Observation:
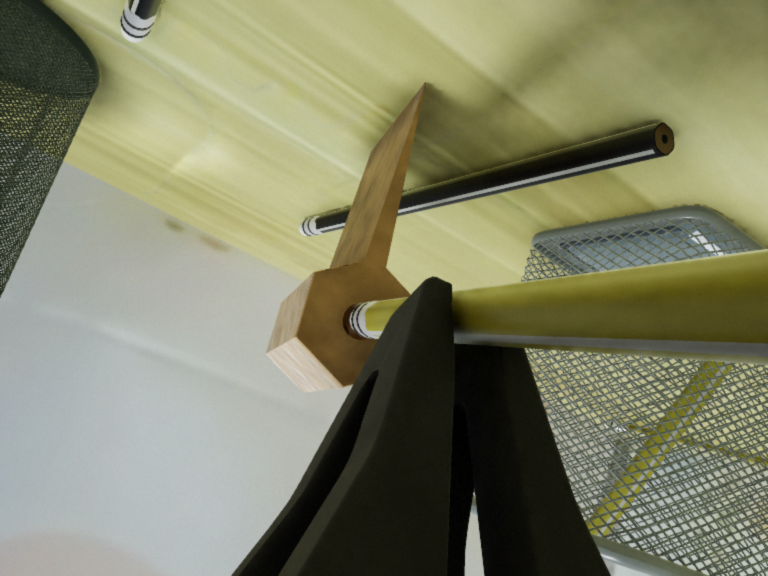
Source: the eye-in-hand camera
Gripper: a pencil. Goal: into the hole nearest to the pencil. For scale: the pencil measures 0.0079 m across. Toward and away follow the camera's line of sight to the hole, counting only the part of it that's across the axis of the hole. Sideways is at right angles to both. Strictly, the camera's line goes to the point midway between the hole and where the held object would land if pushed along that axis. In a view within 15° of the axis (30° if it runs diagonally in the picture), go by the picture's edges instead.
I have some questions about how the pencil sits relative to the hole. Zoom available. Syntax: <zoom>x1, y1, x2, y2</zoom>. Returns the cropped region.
<zoom>320, 280, 420, 380</zoom>
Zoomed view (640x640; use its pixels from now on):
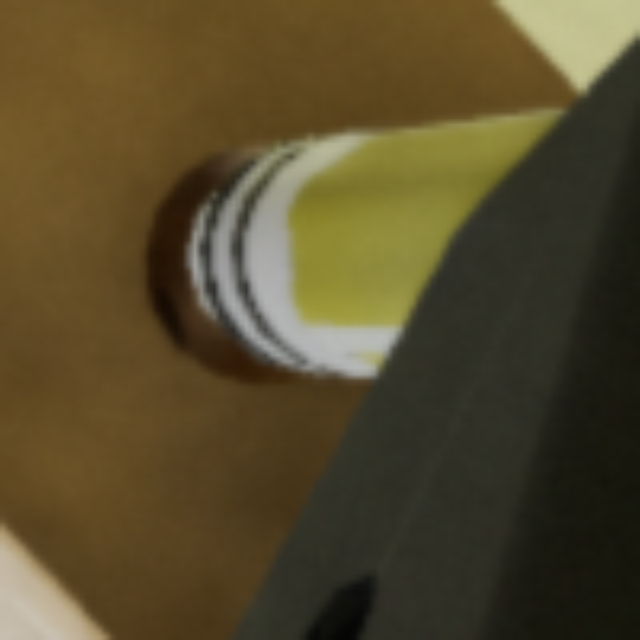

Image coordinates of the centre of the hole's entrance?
(262, 265)

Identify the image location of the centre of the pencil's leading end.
(277, 256)

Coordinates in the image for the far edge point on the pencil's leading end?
(360, 219)

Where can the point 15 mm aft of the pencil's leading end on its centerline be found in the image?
(382, 253)

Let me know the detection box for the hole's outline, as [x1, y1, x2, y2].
[144, 145, 379, 386]

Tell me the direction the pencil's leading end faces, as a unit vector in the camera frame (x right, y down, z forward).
[-0.25, 0.05, 0.97]

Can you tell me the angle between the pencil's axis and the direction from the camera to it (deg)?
13 degrees

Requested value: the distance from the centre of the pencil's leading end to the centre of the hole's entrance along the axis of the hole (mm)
2.1 mm

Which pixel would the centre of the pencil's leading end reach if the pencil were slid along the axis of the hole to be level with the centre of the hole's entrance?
(262, 263)

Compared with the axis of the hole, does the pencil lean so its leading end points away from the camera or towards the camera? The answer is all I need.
Away
